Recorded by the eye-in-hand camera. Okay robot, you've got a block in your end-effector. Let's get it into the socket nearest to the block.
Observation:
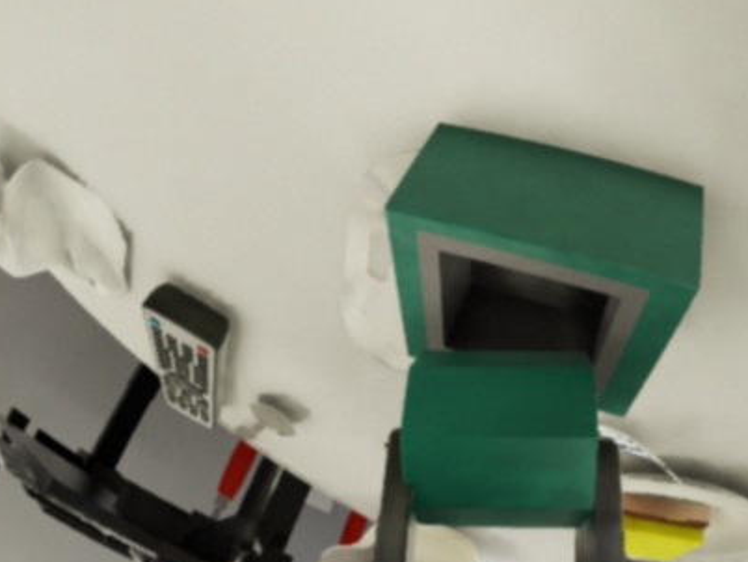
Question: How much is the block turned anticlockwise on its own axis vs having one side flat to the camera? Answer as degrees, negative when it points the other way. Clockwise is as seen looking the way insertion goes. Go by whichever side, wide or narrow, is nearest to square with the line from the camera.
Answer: 2
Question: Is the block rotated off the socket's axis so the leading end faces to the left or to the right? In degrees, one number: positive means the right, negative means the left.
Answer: -14
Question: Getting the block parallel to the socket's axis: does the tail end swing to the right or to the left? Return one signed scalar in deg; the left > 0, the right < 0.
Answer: 14
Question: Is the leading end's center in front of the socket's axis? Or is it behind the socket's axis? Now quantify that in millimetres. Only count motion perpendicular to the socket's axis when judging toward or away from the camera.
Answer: Behind, 11.9 mm
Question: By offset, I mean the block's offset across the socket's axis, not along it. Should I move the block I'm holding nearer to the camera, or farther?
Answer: I should move it nearer.
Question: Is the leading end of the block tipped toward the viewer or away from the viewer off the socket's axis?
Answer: Away
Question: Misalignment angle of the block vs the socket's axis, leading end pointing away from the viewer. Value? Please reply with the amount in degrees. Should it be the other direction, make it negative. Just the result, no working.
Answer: 3
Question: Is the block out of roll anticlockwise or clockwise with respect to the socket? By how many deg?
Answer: Anticlockwise, 5°
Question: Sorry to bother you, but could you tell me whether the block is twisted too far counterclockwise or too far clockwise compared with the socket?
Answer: Counterclockwise
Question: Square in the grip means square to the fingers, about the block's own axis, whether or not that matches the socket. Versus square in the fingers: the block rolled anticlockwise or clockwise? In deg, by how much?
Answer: Anticlockwise, 7°
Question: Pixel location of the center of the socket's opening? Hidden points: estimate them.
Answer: (520, 325)
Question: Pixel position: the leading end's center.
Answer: (504, 368)
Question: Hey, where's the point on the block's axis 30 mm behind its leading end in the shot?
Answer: (500, 480)
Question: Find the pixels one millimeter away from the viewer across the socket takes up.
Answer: 2.3
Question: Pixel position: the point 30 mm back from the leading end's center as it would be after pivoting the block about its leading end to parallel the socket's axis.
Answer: (468, 475)
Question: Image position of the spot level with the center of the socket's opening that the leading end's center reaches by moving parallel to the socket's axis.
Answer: (510, 349)
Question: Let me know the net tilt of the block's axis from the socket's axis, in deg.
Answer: 15°
